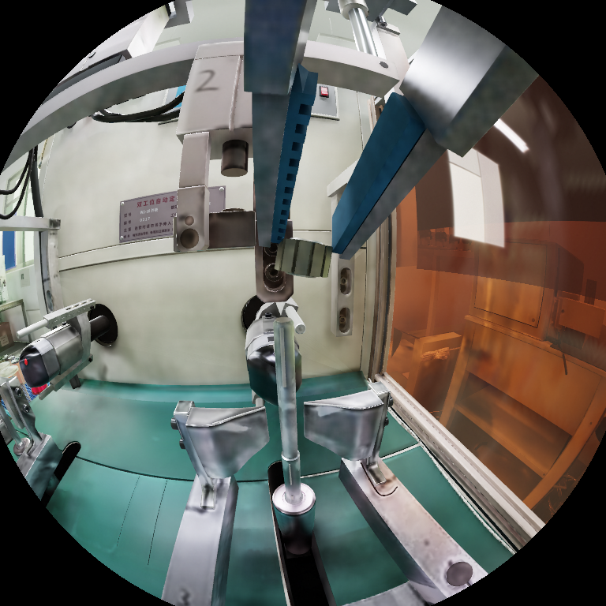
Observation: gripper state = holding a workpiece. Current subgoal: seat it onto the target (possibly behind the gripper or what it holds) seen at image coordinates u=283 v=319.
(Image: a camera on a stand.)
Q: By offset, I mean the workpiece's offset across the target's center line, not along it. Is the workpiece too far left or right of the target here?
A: right
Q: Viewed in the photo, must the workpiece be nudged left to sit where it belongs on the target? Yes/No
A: Yes
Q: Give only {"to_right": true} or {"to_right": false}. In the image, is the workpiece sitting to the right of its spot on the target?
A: {"to_right": true}
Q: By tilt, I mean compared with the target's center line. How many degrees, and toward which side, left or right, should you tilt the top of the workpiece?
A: 9.8 degrees, left
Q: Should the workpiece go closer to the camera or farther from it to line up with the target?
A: Farther
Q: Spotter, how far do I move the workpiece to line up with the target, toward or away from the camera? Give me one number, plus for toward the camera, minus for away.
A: -3.9 mm
